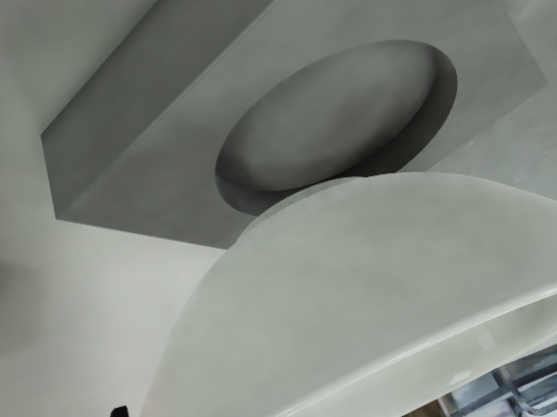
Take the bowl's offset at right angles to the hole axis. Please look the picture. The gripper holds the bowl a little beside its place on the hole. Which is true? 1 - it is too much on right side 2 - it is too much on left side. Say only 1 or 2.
2
